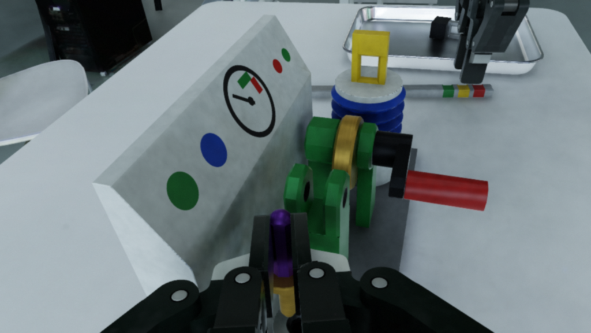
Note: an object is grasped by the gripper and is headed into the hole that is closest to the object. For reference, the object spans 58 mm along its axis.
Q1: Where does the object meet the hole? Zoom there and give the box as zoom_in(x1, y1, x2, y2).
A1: zoom_in(230, 223, 340, 333)
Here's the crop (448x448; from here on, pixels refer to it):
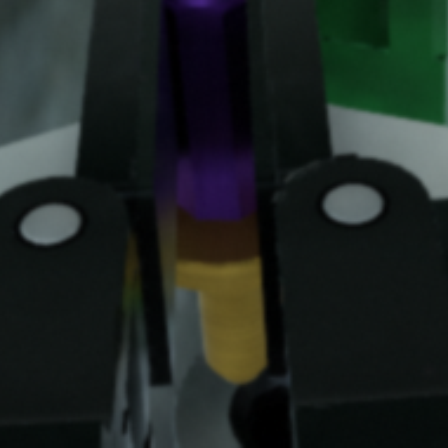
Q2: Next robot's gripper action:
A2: Swing the object's upper end 10° toward the camera, pivoting on its bottom. Shift the object 4 mm right and 2 mm toward the camera. Then push it straight in.
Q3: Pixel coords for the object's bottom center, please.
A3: (240, 368)
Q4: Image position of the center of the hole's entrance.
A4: (282, 412)
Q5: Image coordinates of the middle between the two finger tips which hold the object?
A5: (210, 41)
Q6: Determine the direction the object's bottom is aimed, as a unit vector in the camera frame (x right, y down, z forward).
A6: [0.06, 0.88, 0.48]
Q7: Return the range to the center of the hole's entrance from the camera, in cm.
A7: 21.5 cm
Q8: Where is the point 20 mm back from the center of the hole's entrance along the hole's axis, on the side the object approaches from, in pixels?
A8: (272, 313)
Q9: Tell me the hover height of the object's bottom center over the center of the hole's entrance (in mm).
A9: 8
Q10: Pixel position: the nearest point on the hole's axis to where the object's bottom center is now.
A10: (278, 375)
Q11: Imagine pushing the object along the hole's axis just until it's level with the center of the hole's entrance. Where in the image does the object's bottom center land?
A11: (245, 404)
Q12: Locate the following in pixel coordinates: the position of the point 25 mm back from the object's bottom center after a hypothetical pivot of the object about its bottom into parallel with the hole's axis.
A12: (223, 236)
